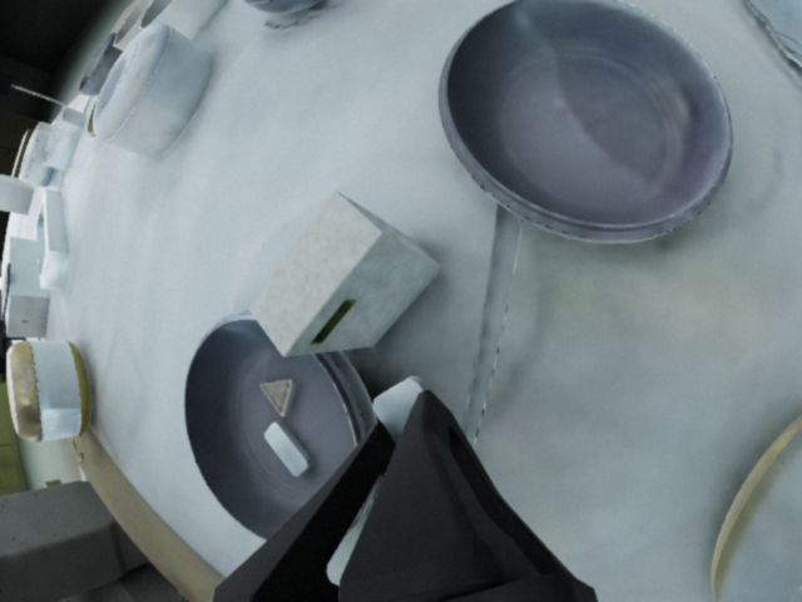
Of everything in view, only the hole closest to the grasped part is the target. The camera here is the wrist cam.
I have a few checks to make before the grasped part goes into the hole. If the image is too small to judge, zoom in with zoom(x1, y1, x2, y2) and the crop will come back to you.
zoom(250, 230, 470, 450)
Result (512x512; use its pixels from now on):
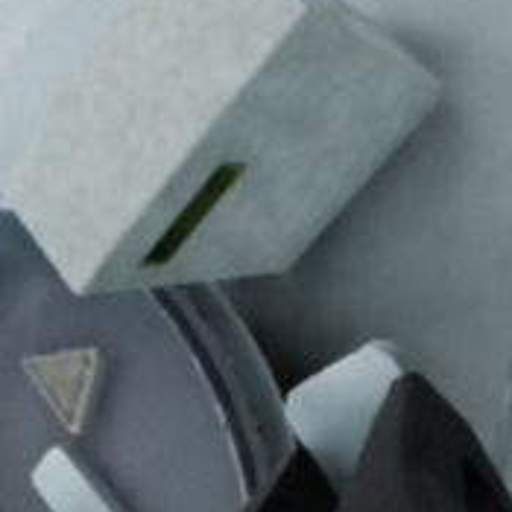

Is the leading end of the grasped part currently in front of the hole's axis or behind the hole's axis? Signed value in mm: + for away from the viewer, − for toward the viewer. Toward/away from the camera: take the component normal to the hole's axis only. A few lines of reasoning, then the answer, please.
Leading end at [332, 365], hole at [192, 215]
Gap along the axis ≈ 33.8 mm
Pushed straight in, it lands at [187, 204]
Its miss has a component of 11.6 px toward the viewer
Scale that way ≈ 2.49 px/mm
Offset = 11.6 / 2.49 = 4.7 mm
=> -4.7

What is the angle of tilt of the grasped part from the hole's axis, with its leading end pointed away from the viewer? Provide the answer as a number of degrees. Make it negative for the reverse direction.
-11

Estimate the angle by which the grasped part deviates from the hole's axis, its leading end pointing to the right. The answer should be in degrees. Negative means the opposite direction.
11

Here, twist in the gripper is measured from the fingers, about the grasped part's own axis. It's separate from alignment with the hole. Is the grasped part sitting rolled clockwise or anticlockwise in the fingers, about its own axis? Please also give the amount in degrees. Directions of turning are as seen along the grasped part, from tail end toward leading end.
1° anticlockwise

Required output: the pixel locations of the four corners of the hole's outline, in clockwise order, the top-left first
[219, 166], [243, 169], [167, 260], [141, 262]

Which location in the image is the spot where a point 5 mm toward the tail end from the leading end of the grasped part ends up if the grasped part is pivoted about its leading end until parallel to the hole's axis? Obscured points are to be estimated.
[355, 391]

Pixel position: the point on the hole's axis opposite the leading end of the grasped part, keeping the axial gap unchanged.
[332, 372]
